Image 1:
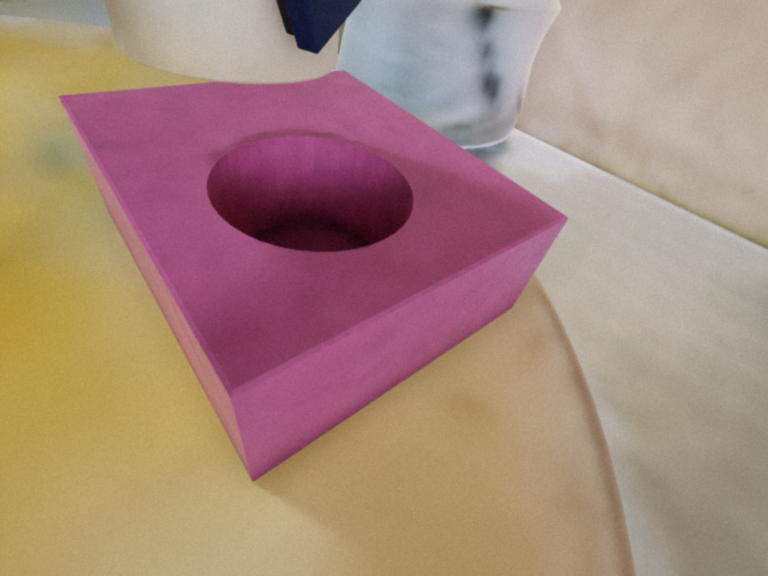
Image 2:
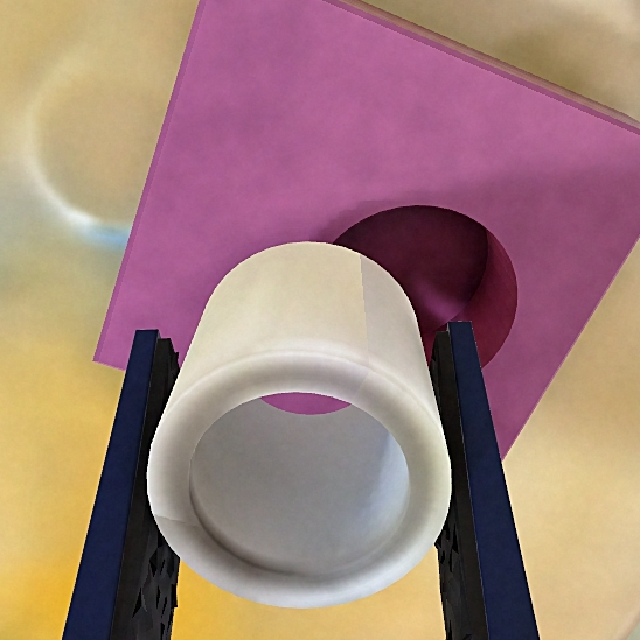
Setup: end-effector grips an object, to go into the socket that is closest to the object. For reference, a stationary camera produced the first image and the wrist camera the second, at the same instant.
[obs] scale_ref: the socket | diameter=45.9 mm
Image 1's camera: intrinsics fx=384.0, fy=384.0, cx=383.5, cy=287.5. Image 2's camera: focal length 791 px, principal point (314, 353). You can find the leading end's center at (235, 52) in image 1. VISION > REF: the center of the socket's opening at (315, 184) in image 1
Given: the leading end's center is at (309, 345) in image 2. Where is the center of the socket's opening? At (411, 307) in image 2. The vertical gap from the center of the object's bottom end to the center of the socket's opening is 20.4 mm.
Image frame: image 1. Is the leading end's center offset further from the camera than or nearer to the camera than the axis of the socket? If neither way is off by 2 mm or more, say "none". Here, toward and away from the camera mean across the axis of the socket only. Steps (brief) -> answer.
Image 1: leading end at (235, 52), socket at (315, 184)
Image 2: leading end at (309, 345), socket at (411, 307)
Let g be the gap along the axis, d the offset away from image 1's camera, and s the offset to the right in image 1
s ≈ -15.9 mm
In image 1 it looks 25.0 mm out along the axis: 0.84 g + 0.53 d + 0.05 s = 25.0
In image 2 it looks 0.8 mm out along the axis: 0.45 g - 0.83 d - 0.33 s = 0.8
Solving: g = 20.4 mm, d = 16.4 mm
=> further

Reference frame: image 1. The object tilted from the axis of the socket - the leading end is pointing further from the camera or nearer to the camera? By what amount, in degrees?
nearer, 4°

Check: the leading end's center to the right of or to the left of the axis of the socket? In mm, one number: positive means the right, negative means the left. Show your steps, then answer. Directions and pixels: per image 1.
Leading end at (235, 52), socket at (315, 184)
Gap along the axis ≈ 20.4 mm
Pushed straight in, it lands at (245, 145)
Its miss has a component of 69.2 px to the left
Scale that way ≈ 4.36 px/mm
Offset = 69.2 / 4.36 = 15.9 mm
=> -15.9
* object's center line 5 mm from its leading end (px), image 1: (232, 24)
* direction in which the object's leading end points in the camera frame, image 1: [-0.14, 0.73, 0.67]
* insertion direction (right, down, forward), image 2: [-0.03, -0.48, 0.88]
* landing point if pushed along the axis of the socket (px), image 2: (306, 301)

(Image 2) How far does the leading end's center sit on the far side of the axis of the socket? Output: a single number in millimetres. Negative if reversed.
-6.3

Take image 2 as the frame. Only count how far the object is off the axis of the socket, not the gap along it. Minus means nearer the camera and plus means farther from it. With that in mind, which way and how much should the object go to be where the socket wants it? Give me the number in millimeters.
+6.3 mm
